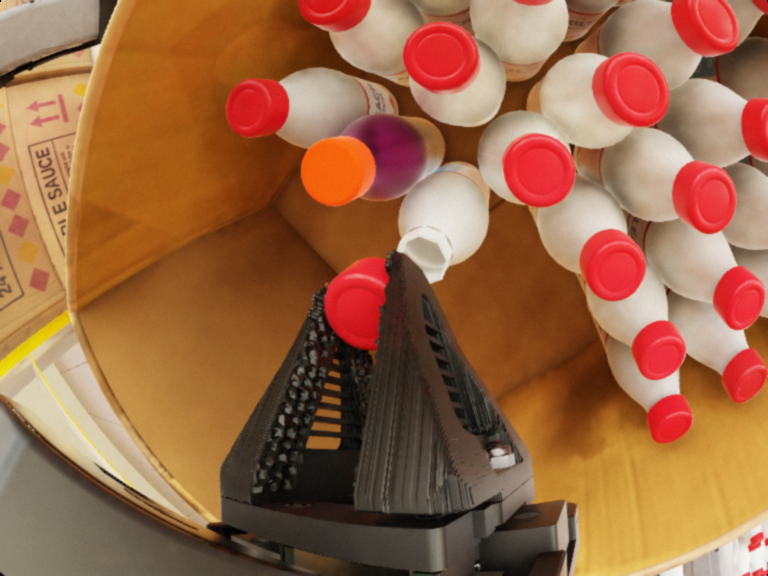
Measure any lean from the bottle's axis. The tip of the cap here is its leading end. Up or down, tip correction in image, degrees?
Up 4.4°

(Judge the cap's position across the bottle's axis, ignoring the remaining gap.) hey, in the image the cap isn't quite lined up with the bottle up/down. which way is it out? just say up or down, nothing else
down

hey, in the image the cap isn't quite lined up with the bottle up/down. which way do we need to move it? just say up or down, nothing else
up

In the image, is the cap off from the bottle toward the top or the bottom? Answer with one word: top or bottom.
bottom

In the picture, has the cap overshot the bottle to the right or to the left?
It has overshot to the left.
